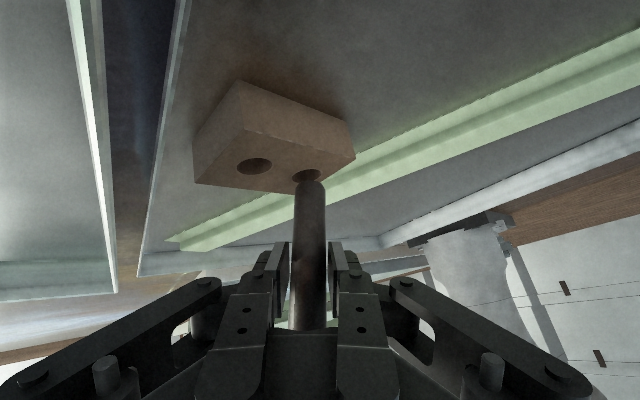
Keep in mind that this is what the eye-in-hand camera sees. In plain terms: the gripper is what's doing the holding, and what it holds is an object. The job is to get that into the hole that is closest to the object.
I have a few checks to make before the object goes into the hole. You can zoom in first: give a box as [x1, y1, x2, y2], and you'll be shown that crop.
[220, 100, 430, 310]
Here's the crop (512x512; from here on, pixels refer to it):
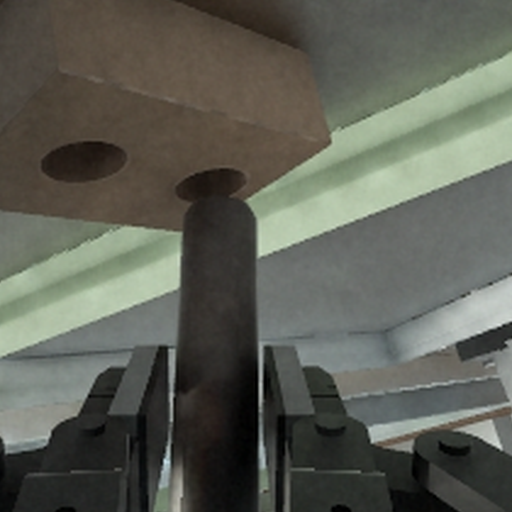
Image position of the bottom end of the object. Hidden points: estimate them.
(220, 209)
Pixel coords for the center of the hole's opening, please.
(211, 185)
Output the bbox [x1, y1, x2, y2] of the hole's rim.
[174, 168, 246, 201]
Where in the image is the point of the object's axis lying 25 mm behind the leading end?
(218, 309)
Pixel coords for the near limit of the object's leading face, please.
(217, 194)
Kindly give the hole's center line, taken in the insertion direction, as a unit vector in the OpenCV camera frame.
[-0.20, -0.92, 0.33]
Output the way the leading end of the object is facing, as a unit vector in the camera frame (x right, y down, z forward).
[0.01, -0.92, 0.40]
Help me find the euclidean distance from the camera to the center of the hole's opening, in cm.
18.5 cm
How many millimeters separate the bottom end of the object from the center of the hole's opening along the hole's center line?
10.7 mm
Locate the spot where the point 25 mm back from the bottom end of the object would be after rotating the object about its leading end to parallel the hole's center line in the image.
(241, 308)
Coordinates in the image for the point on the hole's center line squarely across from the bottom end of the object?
(219, 223)
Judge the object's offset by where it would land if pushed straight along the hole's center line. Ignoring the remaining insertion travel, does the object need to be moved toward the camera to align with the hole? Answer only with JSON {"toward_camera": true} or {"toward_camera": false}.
{"toward_camera": false}
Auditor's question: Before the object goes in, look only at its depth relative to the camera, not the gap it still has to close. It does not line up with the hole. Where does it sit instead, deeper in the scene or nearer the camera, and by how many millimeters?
Nearer the camera, 8.9 mm
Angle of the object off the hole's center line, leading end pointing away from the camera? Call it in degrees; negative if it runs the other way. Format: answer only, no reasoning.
+4
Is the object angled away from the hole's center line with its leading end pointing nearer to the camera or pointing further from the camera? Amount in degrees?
further, 4°
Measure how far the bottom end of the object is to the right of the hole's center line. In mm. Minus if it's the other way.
+1.0
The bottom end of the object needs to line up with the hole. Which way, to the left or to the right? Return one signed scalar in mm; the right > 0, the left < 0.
-1.0
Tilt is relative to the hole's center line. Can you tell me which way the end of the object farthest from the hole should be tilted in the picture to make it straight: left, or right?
Right
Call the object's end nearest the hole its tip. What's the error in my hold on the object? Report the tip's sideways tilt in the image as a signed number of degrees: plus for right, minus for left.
12°
